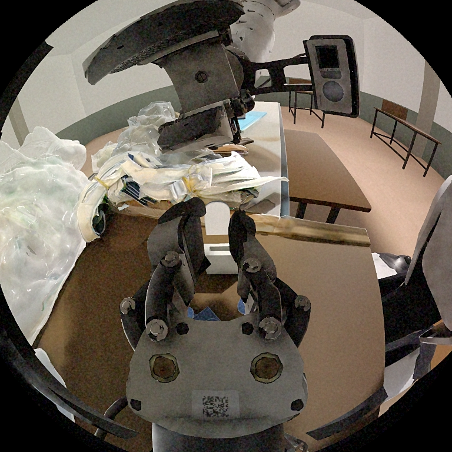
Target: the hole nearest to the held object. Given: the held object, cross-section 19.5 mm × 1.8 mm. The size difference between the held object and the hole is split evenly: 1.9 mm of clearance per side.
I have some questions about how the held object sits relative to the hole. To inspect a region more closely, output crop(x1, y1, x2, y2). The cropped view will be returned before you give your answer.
crop(180, 180, 280, 280)
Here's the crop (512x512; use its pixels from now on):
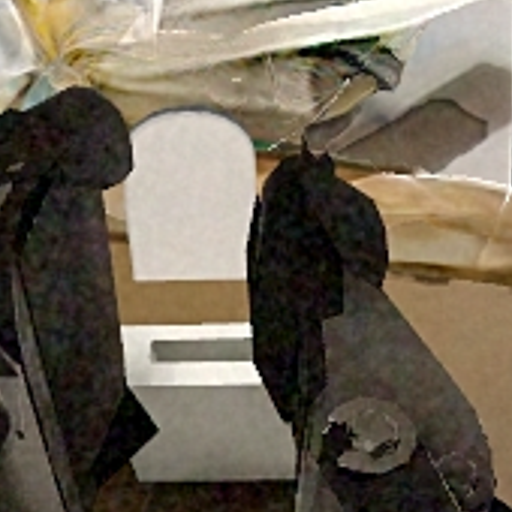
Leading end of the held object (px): [195, 276]
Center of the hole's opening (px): [210, 350]
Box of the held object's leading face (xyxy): [134, 270, 256, 281]
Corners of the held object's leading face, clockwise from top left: [134, 272], [255, 270], [256, 279], [134, 281]
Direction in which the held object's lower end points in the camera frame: [-0.01, 0.61, 0.79]
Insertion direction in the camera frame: [0.09, 0.69, 0.72]
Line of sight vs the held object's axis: 35 degrees
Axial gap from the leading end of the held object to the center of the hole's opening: 2.79 cm
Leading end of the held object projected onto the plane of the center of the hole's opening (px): [214, 375]
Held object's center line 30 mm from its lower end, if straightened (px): [168, 132]
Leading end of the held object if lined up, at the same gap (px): [191, 249]
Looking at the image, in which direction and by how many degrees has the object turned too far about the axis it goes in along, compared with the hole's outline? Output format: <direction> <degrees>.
counterclockwise 4
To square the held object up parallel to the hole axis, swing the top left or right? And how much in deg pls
Left, 4 degrees
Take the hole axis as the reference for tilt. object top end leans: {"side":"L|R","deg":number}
{"side":"R","deg":4}
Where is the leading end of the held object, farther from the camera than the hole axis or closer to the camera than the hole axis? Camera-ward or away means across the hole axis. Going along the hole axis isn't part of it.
Closer
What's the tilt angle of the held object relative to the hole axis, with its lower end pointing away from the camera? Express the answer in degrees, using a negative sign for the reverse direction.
7
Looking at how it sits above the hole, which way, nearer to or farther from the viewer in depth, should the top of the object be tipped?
Away from the viewer
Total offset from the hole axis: 0.58 cm
